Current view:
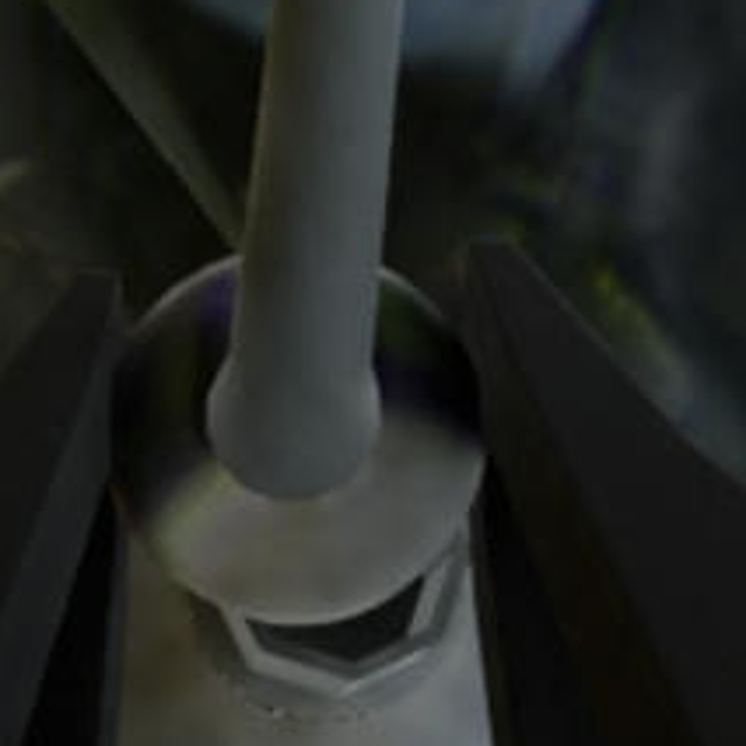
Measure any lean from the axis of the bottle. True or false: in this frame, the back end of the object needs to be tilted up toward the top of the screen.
True

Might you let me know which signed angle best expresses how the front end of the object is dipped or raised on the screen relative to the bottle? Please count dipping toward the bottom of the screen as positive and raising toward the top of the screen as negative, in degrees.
-7°

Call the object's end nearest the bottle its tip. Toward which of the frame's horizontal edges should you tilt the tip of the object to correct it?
Toward the bottom edge

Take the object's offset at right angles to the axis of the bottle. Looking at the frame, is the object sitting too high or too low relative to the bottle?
Too high

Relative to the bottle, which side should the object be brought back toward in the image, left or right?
Right

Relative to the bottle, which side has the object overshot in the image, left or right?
Left

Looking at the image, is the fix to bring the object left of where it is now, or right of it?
The fix is to bring it right.

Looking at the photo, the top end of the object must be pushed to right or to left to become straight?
right

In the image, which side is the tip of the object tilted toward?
Right

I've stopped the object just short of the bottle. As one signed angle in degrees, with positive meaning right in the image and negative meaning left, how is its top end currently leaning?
-5°
